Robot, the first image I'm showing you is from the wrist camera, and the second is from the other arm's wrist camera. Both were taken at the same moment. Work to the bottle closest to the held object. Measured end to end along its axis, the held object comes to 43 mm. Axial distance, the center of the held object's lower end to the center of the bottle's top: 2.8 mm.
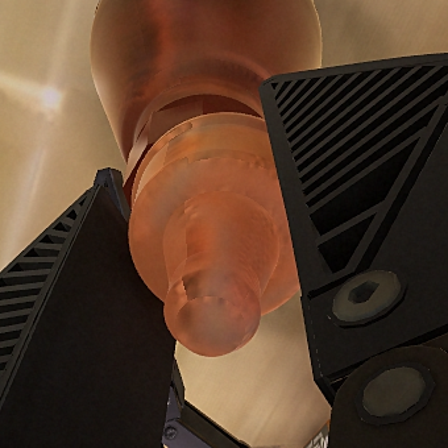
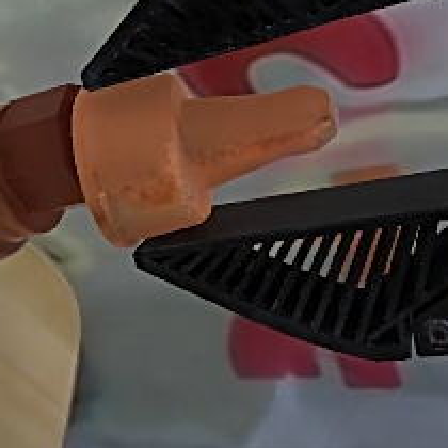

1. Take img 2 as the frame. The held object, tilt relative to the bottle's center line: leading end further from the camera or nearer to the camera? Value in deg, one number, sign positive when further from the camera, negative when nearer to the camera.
-9
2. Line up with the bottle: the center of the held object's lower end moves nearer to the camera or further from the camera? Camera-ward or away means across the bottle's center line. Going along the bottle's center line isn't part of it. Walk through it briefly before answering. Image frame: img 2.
Img 2: leading end at (104, 167), bottle at (90, 142)
Img 1: leading end at (226, 203), bottle at (193, 195)
Let g be the gap along the axis, d the offset away from img 2's camera, and s the offset downward in img 2
s ≈ 5.3 mm
In img 2 it looks 1.4 mm out along the axis: 0.89 g + 0.46 d - 0.01 s = 1.4
In img 1 it looks 1.1 mm out along the axis: 0.48 g - 0.79 d - 0.37 s = 1.1
Solving: g = 2.8 mm, d = -2.2 mm
So: Further
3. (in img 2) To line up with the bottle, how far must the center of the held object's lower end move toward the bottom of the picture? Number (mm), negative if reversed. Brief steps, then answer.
Leading end at (104, 167), bottle at (90, 142)
Gap along the axis ≈ 2.8 mm
Pushed straight on, it lands at (91, 170)
Its miss has a component of 26.9 px toward the bottom of the picture
Scale that way ≈ 5.08 px/mm
Offset = 26.9 / 5.08 = 5.3 mm
So: -5.3
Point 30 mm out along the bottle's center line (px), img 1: (190, 299)
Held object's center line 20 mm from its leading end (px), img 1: (221, 251)
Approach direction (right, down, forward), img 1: [0.04, -0.50, 0.87]
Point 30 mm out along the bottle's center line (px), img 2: (237, 106)
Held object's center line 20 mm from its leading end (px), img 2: (206, 143)
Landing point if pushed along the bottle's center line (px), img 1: (226, 195)
